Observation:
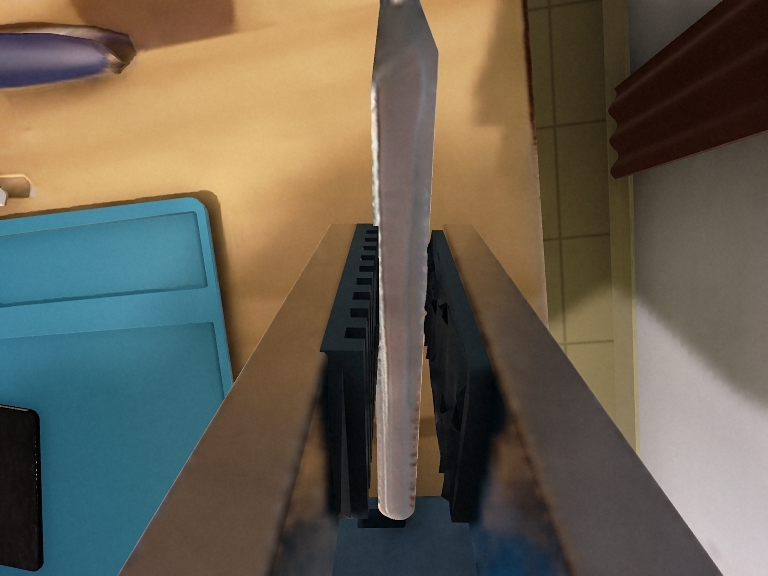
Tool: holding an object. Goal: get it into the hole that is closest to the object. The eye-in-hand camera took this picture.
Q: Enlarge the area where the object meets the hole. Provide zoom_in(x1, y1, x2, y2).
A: zoom_in(330, 410, 470, 550)
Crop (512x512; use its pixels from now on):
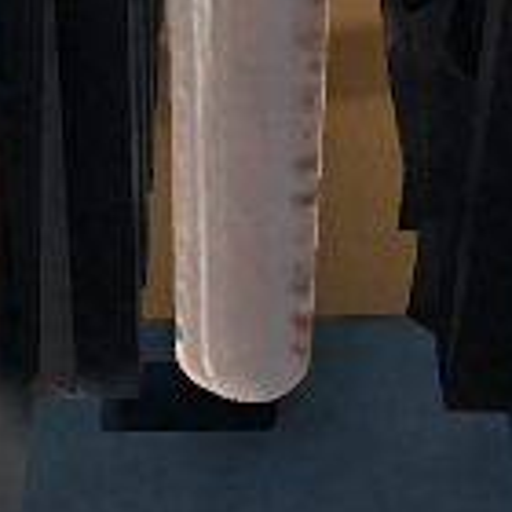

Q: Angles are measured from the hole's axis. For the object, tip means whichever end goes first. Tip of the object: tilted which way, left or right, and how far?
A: 7° to the left

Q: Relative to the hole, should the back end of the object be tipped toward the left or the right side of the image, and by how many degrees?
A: Toward the left side, 7 degrees

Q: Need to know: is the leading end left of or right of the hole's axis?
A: Right

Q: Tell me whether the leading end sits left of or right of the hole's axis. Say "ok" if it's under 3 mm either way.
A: Right

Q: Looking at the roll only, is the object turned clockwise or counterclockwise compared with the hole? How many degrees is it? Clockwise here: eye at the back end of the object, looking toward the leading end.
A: Clockwise, 8°

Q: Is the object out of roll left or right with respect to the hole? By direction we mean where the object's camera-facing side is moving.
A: Left

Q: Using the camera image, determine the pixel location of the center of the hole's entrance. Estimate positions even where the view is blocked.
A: (189, 395)

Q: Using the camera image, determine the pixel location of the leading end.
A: (237, 390)

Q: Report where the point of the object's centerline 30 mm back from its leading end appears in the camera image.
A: (242, 101)

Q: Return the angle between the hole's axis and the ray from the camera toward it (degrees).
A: 34°

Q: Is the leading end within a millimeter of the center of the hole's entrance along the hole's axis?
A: Yes

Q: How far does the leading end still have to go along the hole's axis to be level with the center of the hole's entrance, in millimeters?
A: 0.3 mm

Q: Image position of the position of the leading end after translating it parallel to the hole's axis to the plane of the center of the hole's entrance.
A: (238, 393)

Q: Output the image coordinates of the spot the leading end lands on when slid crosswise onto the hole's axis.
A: (188, 392)

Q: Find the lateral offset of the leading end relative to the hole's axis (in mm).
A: 3.7 mm
